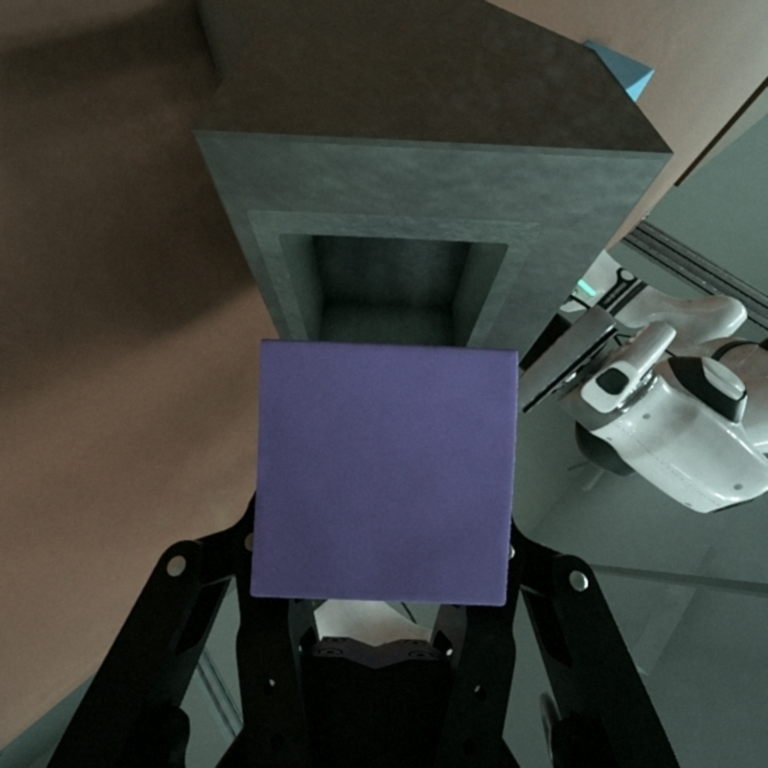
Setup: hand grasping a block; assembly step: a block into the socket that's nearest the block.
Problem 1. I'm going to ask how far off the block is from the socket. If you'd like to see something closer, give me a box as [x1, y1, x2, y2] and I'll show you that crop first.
[220, 120, 660, 560]
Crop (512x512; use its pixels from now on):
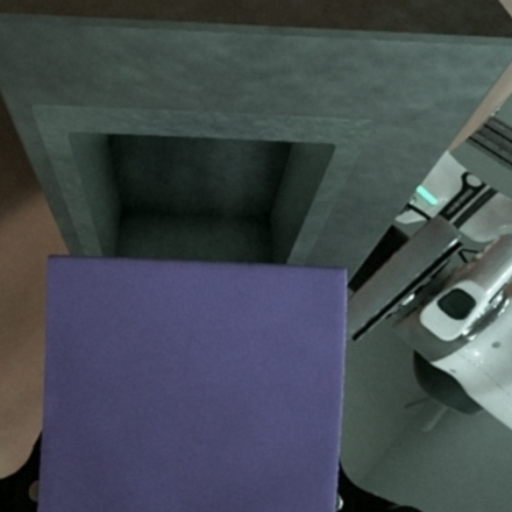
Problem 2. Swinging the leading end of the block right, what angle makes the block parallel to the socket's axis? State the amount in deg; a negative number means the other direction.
-1
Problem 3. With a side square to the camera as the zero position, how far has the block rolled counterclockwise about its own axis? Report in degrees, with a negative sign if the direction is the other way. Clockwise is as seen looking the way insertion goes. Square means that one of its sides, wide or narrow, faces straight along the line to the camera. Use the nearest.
-1
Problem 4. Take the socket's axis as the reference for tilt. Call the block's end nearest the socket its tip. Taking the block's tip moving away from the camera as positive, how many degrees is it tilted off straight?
-28°
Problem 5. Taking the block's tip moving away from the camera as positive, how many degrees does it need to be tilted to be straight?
28°
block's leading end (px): (194, 275)
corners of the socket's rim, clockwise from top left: (65, 130), (338, 143), (275, 288), (110, 281)
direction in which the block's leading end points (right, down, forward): [0.04, -1.00, 0.01]
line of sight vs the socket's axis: 49°
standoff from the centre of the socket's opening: 0.0169 m
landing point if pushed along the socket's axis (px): (196, 228)
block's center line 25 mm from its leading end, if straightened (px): (191, 359)
